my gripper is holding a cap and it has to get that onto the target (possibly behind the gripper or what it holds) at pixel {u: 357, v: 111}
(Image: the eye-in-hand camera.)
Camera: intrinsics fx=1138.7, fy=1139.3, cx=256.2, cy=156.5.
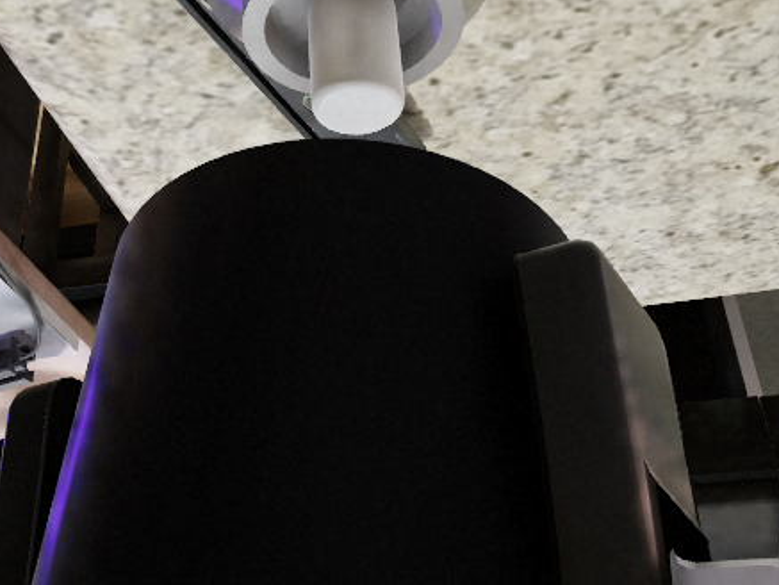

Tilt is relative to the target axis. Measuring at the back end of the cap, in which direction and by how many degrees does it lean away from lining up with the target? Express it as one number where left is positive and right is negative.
+5.1°
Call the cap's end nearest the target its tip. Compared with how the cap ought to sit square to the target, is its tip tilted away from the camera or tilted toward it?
Away from the camera
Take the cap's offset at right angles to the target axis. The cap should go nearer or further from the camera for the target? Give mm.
Further, 4.7 mm.
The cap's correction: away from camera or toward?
Away from the camera.
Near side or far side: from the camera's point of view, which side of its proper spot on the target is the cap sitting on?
Near side
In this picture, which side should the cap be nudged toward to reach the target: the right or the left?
It should be nudged toward the right.
